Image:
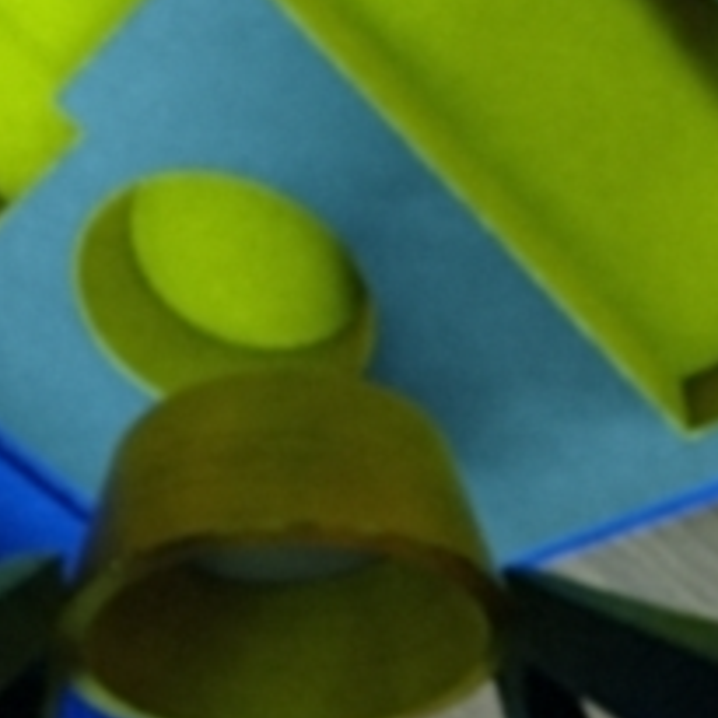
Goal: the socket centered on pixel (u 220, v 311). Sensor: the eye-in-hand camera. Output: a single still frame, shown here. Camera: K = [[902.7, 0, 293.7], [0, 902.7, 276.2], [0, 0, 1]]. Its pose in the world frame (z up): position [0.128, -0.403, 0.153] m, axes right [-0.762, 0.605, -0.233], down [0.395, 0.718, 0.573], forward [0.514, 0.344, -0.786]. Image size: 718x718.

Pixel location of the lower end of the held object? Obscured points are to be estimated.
(281, 481)
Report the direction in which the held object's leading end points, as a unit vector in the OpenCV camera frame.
[-0.03, -0.67, 0.75]
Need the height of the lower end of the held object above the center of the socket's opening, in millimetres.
39.7 mm
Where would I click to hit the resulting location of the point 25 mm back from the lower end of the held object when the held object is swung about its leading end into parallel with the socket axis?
(232, 631)
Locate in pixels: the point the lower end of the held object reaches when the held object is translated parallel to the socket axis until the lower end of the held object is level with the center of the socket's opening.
(334, 317)
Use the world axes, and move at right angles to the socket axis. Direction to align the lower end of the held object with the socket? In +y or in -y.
-y
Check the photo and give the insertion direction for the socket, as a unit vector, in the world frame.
[0.00, 0.00, -1.00]
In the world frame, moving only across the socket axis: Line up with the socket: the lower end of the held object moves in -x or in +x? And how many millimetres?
+x, 18.7 mm
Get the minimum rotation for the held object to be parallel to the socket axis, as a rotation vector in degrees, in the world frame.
[14, 9, 0]
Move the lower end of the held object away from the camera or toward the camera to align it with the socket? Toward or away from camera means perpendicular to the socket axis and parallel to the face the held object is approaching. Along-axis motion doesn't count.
Away
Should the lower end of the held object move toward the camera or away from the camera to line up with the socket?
Away
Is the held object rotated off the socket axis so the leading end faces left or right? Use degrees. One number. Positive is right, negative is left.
-16
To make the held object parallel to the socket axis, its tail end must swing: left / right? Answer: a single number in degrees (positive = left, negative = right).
16
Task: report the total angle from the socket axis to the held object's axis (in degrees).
16 deg
